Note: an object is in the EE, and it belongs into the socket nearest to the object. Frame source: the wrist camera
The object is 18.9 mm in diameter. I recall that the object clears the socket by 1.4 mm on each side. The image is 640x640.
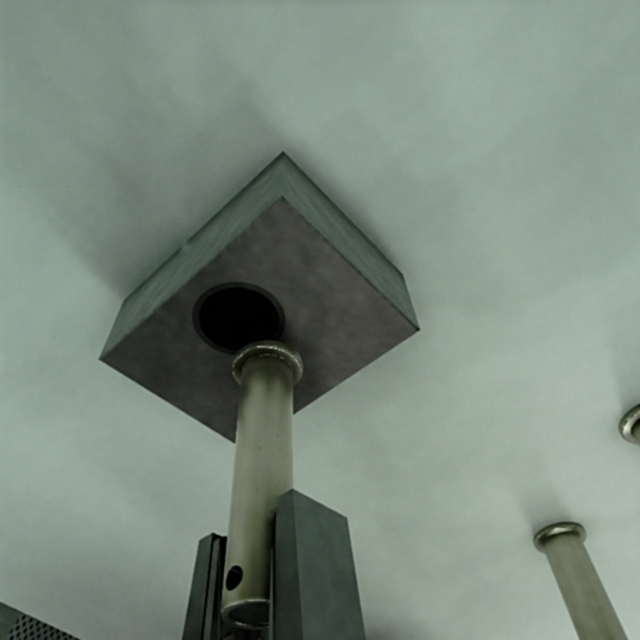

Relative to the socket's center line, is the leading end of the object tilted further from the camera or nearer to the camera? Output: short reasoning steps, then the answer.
If it were straight, the object would be seen about 42° from end-on
It's seen about 45° from end-on
Its back end leans 45 - 42 = 3° further from the camera, so its leading end points nearer to the camera
Final answer: Nearer
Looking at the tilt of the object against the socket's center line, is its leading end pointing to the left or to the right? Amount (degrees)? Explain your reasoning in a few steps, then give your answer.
Leading end at (267, 364)
50 mm back along its center line: (260, 544)
If it were straight, that would be at (259, 536)
The difference has a component of 2.5 px to the right
At about 5.08 px/mm, that's 2.5 / 5.08 = 0.5 mm
Its back end leans asin(0.5 / 50) = 1° that way, so its leading end points to the left
Final answer: Left, 1 degree
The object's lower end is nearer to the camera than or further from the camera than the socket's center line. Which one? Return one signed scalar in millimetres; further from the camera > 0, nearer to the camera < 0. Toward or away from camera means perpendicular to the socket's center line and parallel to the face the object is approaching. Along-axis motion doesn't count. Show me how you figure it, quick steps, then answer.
Leading end at (267, 364), socket at (239, 320)
Gap along the axis ≈ 8.3 mm
Pushed straight in, it lands at (268, 344)
Its miss has a component of 21.9 px further from the camera
Scale that way ≈ 2.81 px/mm
Offset = 21.9 / 2.81 = 7.8 mm
Final answer: 7.8
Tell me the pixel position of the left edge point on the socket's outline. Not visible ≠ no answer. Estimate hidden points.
(198, 317)
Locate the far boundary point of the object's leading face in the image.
(264, 388)
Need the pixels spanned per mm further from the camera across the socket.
2.9
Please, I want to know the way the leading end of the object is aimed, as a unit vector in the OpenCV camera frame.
[-0.05, -0.65, 0.76]
